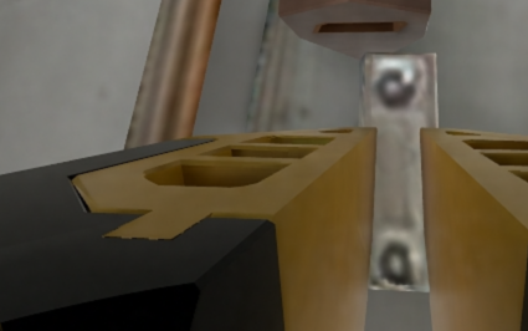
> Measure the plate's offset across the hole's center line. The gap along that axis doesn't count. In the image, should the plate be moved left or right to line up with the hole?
Left
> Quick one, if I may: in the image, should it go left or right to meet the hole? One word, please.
left
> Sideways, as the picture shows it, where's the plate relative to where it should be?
Too far right
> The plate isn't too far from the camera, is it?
Yes, it is.
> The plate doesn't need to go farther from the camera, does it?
No, it doesn't.
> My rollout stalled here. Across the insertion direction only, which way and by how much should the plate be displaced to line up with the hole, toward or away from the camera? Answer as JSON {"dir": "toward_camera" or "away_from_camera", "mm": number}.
{"dir": "toward_camera", "mm": 2.7}
